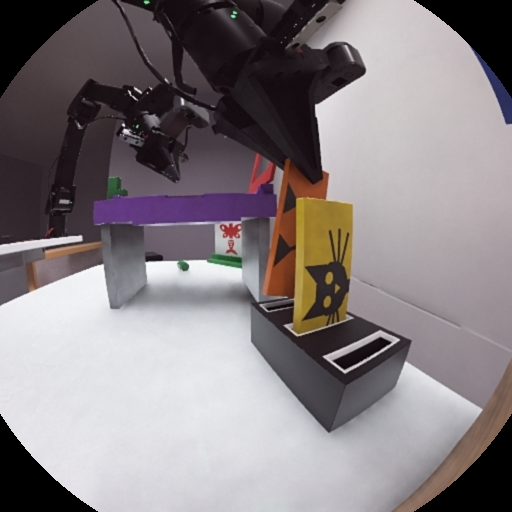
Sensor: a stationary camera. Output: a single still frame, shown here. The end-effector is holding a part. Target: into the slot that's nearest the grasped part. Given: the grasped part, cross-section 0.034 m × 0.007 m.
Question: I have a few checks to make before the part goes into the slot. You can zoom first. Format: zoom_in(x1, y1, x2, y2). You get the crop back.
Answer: zoom_in(170, 110, 380, 320)
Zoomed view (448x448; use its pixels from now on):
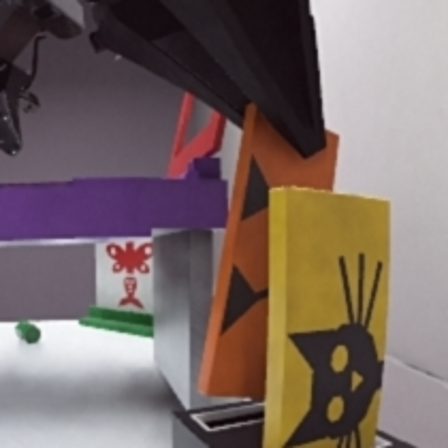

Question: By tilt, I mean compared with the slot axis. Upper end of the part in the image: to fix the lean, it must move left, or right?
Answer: left

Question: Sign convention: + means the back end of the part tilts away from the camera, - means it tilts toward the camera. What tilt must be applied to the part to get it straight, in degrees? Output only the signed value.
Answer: -7

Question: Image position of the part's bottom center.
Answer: (248, 396)

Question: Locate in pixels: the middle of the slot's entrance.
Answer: (256, 412)

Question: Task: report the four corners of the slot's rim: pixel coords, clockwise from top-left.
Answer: (196, 416), (294, 399), (311, 408), (211, 427)

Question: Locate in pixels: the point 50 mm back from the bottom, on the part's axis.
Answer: (277, 241)

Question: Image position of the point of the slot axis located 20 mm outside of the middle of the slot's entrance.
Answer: (258, 353)

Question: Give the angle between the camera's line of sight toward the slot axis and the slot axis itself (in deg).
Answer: 69 degrees

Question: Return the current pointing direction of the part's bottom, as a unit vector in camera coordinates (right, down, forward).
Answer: [-0.18, 0.98, 0.05]

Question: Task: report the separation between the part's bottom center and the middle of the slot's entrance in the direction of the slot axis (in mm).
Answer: 6 mm

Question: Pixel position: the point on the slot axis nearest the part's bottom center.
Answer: (257, 395)

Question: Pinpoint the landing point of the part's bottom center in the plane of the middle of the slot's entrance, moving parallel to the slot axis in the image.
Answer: (247, 413)
